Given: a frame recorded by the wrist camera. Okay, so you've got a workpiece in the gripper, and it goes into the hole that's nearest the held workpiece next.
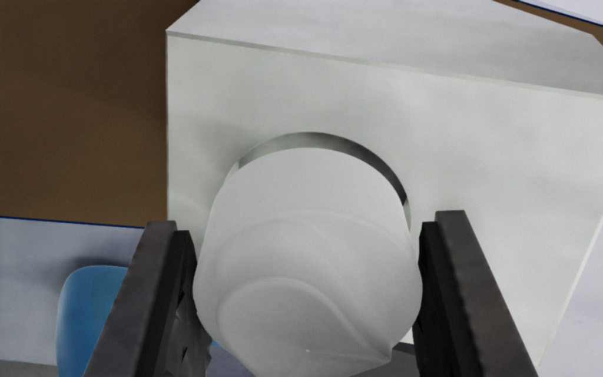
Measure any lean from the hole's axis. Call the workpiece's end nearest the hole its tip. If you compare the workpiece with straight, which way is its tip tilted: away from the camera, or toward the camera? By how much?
Toward the camera, 3 degrees
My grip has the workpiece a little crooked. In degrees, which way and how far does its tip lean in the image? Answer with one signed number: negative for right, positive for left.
9°
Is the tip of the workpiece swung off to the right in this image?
No.
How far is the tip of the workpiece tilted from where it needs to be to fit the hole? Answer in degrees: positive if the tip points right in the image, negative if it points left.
-9°
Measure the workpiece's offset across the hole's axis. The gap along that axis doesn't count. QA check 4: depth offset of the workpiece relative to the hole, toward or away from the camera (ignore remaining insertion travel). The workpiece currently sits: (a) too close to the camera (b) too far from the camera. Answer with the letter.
a
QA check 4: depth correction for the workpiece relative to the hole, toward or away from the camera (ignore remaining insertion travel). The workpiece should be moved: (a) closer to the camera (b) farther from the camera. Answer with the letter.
b
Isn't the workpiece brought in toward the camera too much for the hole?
Yes
